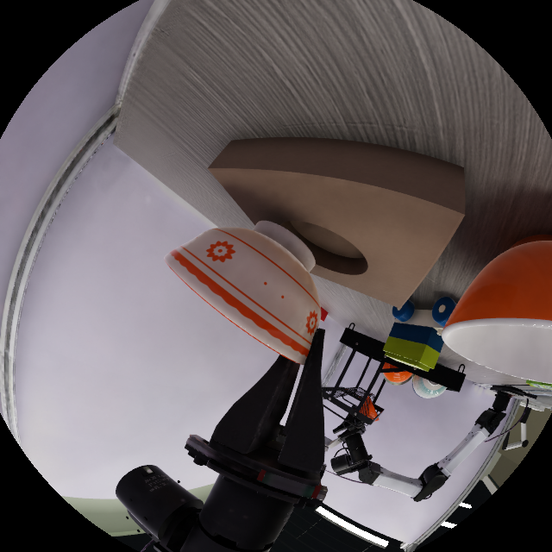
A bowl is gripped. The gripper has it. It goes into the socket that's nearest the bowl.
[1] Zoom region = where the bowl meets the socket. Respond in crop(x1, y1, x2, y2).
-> crop(170, 170, 450, 450)
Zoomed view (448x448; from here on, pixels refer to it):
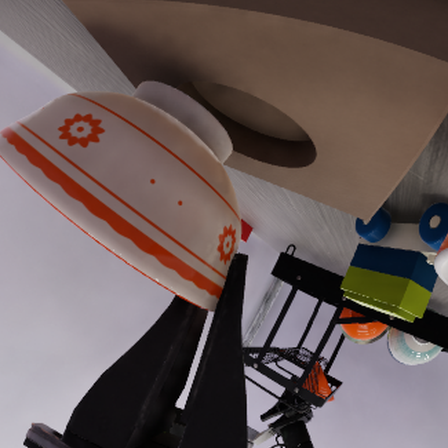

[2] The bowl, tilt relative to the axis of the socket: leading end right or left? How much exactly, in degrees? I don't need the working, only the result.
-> 8° right

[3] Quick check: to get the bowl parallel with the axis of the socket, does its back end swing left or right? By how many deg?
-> 8° right

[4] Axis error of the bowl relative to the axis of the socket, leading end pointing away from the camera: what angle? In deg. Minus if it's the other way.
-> 2

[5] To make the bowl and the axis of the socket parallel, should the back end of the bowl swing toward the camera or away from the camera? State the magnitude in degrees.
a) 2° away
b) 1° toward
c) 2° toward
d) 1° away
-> a

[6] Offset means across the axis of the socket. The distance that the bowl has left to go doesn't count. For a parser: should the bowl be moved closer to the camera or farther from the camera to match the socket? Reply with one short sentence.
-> It should be moved farther from the camera.

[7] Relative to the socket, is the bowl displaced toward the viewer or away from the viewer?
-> Toward the viewer

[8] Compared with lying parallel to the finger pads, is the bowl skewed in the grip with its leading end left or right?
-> Right
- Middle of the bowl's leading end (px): (185, 119)
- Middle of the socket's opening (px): (242, 129)
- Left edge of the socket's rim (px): (173, 94)
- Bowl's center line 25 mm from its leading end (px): (151, 163)
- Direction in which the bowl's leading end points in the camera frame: [0.58, -0.79, 0.19]
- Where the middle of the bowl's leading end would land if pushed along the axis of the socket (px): (194, 101)
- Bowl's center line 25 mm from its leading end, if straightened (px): (158, 168)
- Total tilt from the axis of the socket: 9°
